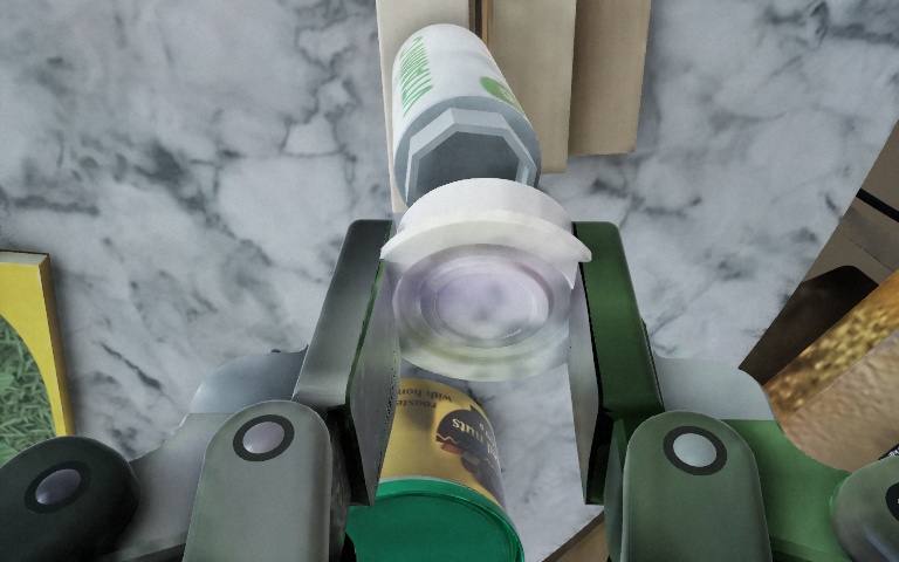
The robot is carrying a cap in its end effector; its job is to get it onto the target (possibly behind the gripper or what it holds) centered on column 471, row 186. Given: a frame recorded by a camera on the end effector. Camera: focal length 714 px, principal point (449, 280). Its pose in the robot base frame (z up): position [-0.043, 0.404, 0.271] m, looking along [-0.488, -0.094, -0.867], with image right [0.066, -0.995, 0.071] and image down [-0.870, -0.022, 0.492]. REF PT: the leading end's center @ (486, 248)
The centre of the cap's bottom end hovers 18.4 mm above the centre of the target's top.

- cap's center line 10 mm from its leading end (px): (484, 295)
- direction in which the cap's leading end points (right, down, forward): [0.06, -0.72, 0.69]
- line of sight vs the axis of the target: 23 deg
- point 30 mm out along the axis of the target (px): (492, 267)
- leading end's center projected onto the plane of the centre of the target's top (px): (474, 202)
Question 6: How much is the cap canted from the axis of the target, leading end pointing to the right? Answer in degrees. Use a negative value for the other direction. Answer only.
11
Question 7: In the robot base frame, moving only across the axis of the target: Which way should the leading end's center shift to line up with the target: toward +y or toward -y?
+y
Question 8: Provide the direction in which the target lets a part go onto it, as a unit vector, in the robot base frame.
[0.00, 0.00, -1.00]
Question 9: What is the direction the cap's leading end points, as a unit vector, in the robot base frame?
[0.29, -0.10, -0.95]
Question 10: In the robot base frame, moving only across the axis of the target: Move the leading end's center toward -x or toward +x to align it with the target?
+x
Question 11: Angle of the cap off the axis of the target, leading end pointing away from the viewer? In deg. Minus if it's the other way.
-14
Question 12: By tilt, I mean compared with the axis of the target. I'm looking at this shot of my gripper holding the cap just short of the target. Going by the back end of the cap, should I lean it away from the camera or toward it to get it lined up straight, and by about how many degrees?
Toward the camera, 14°
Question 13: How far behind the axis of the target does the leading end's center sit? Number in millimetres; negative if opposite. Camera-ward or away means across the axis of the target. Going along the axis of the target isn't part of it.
3
